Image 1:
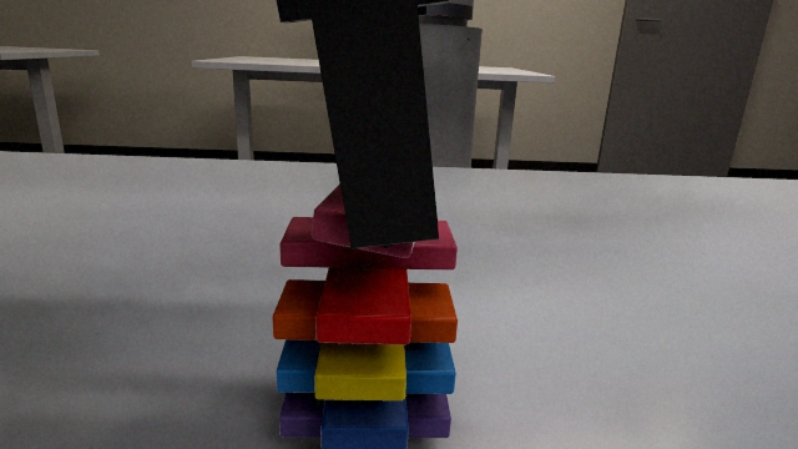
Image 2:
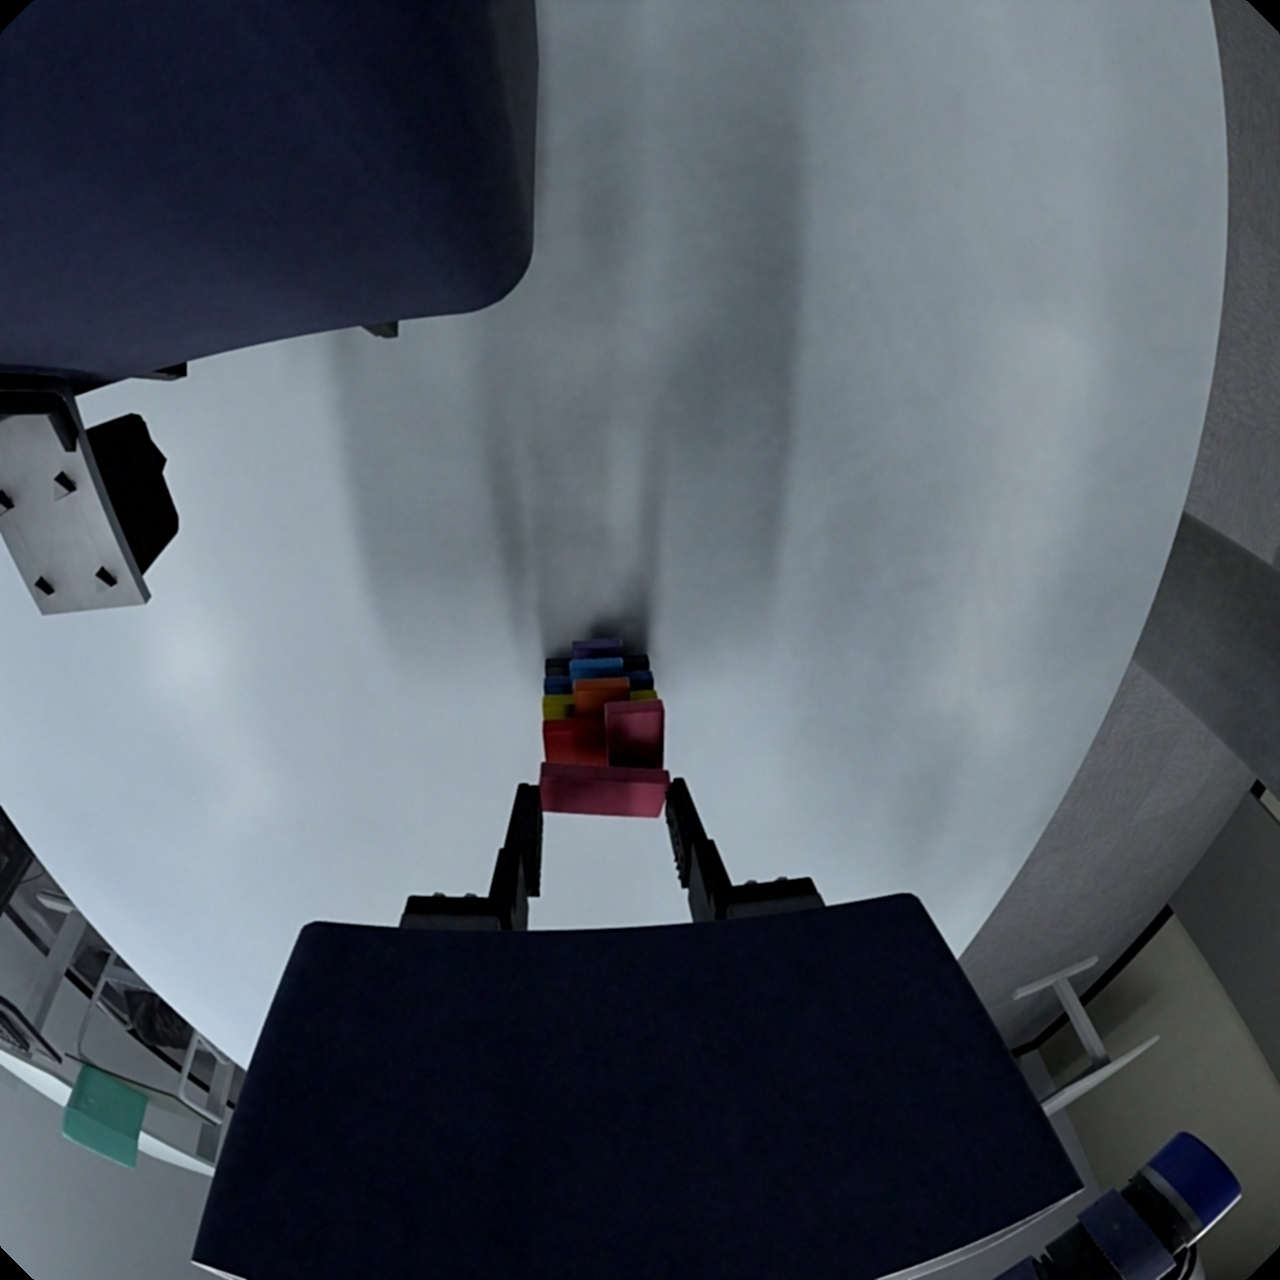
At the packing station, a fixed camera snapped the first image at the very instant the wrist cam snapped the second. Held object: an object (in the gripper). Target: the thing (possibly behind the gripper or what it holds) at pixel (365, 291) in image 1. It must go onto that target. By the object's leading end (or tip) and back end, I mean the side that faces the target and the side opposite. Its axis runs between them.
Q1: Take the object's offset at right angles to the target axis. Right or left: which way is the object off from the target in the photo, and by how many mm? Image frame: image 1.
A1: Right, 2.6 mm
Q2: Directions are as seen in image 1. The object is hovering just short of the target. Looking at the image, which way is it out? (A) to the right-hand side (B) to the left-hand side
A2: A
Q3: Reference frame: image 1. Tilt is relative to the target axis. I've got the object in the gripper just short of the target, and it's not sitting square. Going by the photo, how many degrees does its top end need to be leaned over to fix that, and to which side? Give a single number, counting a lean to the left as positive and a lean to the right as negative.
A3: 6°
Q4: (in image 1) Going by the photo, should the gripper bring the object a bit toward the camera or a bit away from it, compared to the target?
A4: A bit toward the camera, 8.2 mm.
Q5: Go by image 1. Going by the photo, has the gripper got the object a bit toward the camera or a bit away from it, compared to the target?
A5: A bit away from the camera, 8.2 mm.
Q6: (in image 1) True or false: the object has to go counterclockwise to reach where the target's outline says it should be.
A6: True.
